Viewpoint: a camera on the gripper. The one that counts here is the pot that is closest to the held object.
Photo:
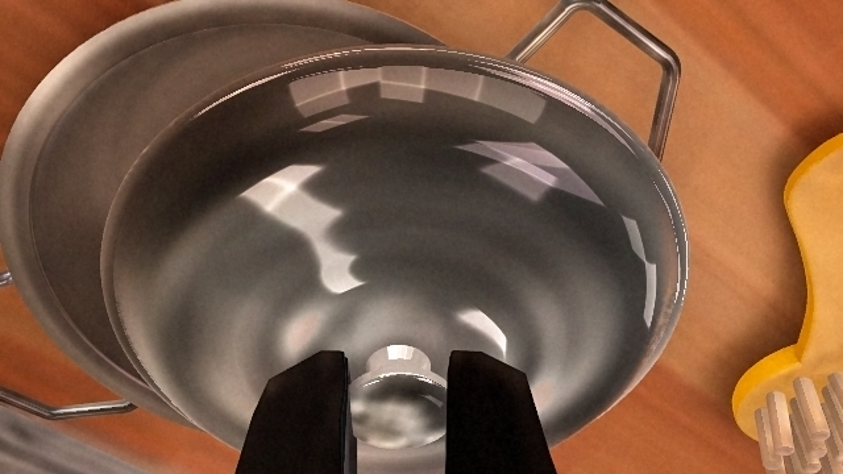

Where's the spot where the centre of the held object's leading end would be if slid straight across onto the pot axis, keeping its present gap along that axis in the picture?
[278, 310]

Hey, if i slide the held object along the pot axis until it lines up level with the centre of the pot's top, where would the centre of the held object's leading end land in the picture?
[398, 254]

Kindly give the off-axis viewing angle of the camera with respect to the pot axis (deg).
38°

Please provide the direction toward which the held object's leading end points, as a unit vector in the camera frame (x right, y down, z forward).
[-0.04, -0.64, 0.77]

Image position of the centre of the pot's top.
[285, 261]

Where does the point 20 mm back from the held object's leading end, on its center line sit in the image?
[401, 401]

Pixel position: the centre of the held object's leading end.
[398, 303]

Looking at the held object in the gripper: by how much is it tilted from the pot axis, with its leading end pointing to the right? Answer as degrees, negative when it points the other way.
-1

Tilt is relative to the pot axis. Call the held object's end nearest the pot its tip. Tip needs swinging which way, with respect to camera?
Away from the camera.

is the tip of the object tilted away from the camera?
no

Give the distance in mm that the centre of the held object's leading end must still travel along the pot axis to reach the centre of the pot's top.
12.8 mm

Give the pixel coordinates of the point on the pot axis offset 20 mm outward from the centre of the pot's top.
[273, 341]

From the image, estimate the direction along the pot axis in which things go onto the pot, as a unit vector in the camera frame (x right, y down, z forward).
[-0.03, -0.59, 0.80]

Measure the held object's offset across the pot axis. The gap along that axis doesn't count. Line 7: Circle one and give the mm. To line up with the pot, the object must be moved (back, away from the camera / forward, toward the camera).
Back, away from the camera, 2.9 mm

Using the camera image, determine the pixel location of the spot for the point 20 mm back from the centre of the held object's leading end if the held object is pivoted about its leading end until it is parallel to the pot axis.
[400, 395]
